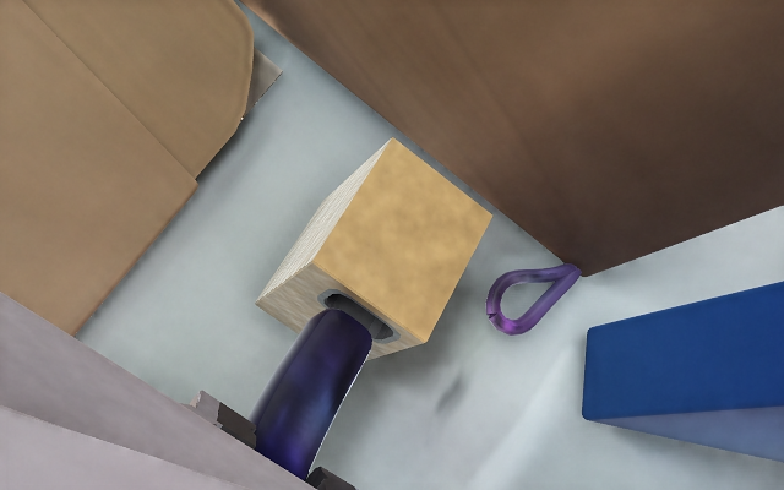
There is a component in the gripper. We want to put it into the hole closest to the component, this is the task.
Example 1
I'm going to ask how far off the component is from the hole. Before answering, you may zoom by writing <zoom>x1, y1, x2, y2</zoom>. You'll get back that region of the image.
<zoom>180, 230, 430, 480</zoom>
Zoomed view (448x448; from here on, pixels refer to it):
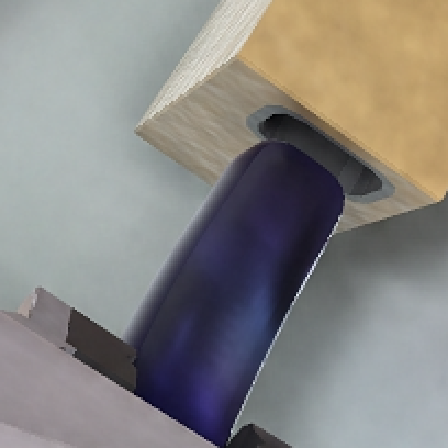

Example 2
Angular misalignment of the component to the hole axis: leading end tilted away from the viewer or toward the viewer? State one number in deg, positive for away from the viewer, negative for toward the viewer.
4

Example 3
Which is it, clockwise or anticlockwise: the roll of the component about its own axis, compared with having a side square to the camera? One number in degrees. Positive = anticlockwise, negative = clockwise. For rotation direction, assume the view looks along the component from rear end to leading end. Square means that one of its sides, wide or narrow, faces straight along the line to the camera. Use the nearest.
-14
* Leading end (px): (301, 162)
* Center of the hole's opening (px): (319, 155)
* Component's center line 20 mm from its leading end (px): (232, 280)
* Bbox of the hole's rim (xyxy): [258, 113, 383, 196]
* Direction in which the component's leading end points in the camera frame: [0.43, -0.75, 0.50]
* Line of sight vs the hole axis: 70°
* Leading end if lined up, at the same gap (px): (312, 168)
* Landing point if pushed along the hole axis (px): (308, 149)
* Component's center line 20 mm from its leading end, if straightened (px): (230, 281)
